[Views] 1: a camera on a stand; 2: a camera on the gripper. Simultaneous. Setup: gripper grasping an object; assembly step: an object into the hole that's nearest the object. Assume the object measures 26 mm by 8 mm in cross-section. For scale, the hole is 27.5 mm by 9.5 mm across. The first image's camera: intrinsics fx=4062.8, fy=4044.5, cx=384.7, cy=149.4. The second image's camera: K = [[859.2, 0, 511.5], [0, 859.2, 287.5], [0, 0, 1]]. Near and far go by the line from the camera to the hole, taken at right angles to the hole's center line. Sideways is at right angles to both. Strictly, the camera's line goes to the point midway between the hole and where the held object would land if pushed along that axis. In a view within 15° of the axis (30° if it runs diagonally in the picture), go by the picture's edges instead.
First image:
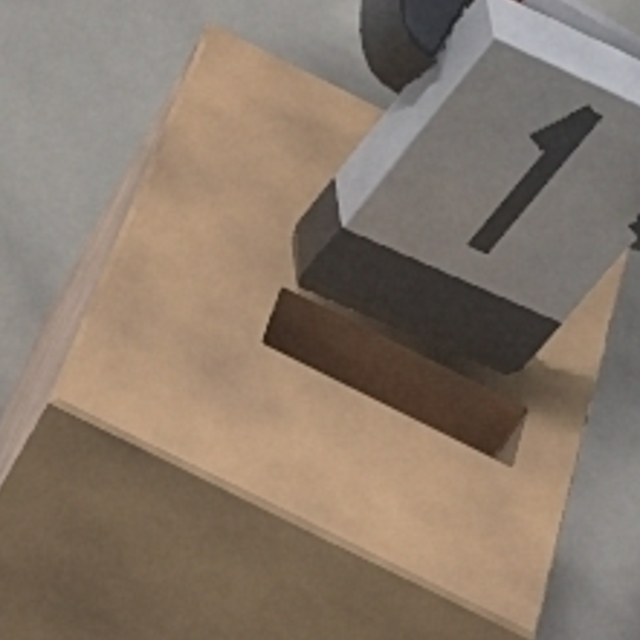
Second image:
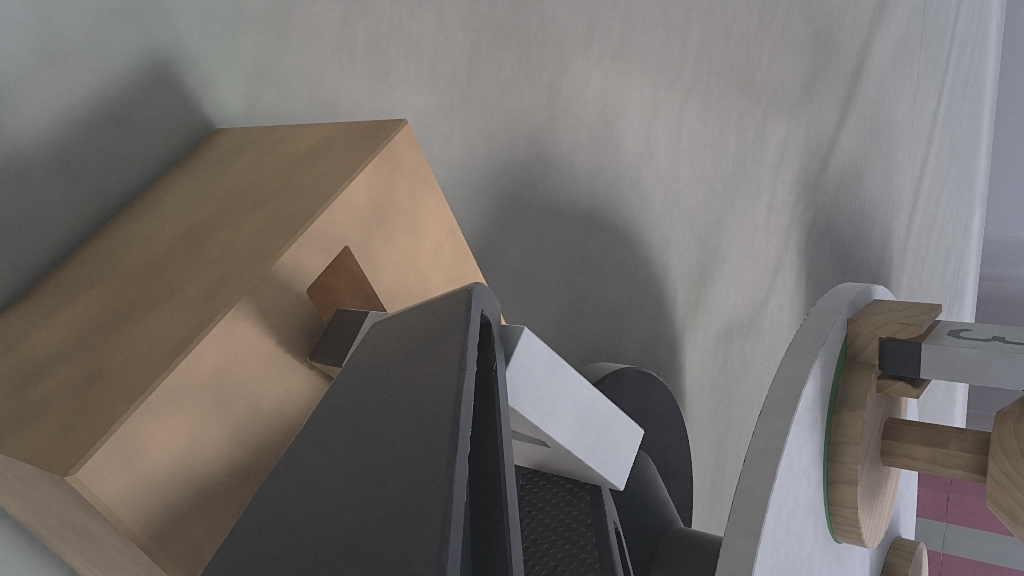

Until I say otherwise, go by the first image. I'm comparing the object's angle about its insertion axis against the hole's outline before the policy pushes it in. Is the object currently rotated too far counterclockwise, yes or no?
Yes.
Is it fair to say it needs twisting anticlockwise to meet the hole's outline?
No
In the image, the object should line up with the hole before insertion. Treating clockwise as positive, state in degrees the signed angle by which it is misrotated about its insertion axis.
-17°
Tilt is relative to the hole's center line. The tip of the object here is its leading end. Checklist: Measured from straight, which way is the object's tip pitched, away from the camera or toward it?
The tip is pitched 7° toward the camera.
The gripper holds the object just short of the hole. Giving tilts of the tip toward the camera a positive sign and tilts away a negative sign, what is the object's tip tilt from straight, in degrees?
+7°
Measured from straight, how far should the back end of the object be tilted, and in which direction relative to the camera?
7°, toward the camera
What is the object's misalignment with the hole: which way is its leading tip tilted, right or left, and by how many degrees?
Left, 6 degrees
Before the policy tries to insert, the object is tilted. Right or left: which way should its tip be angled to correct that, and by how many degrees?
Right, 6 degrees
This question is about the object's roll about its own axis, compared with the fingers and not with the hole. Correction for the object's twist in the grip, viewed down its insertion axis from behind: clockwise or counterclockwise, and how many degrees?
Clockwise 18°
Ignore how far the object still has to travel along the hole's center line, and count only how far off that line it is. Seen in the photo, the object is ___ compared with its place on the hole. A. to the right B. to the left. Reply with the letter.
B
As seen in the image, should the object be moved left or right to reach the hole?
Right
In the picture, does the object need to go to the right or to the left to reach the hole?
It needs to go to the right.
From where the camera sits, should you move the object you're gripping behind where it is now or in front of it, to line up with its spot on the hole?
In front
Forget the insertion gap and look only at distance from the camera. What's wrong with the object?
Too far from the camera.
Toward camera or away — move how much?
4 mm toward the camera.
